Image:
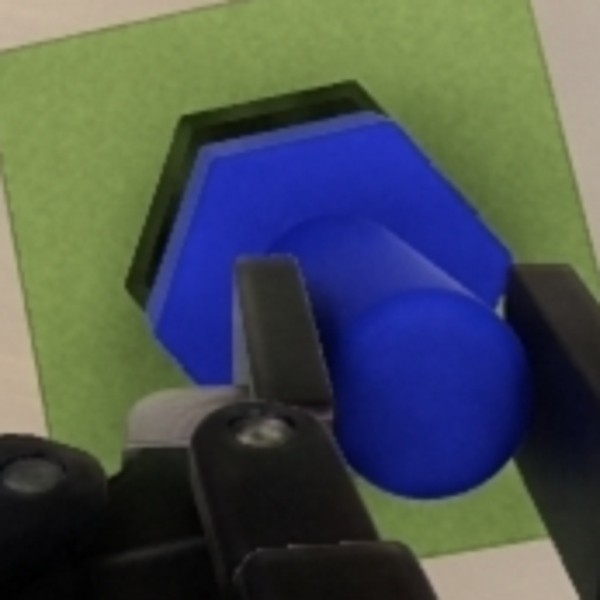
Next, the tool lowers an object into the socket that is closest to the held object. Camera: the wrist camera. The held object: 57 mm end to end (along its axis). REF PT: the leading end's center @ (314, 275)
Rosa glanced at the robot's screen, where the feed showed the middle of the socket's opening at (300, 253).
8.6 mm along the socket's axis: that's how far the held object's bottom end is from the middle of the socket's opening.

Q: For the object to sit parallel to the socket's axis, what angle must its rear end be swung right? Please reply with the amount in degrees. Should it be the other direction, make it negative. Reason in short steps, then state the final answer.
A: Leading end at (314, 275)
50 mm back along its center line: (417, 382)
If it were straight, that would be at (317, 286)
The difference has a component of 97.9 px right
At about 9.4 px/mm, that's 97.9 / 9.4 = 10.4 mm
Its rear end leans asin(10.4 / 50) = 12° that way, so its leading end points left
Answer: -12
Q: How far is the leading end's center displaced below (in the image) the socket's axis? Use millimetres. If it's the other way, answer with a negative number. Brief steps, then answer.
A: Leading end at (314, 275), socket at (300, 253)
Gap along the axis ≈ 8.6 mm
Pushed straight in, it lands at (314, 273)
Its miss has a component of 20.5 px down in the image
Scale that way ≈ 6.83 px/mm
Offset = 20.5 / 6.83 = 3.0 mm
Answer: +3.0
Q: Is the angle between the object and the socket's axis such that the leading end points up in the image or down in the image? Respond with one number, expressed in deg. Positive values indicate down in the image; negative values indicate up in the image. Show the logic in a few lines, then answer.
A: Leading end at (314, 275)
50 mm back along its center line: (417, 382)
If it were straight, that would be at (317, 286)
The difference has a component of 96.8 px down in the image
At about 9.46 px/mm, that's 96.8 / 9.46 = 10.2 mm
Its rear end leans asin(10.2 / 50) = 12° that way, so its leading end points up in the image
Answer: -12
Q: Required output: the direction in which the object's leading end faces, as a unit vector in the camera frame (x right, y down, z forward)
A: [-0.06, -0.05, 1.00]
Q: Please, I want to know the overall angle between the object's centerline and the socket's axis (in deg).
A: 17 degrees
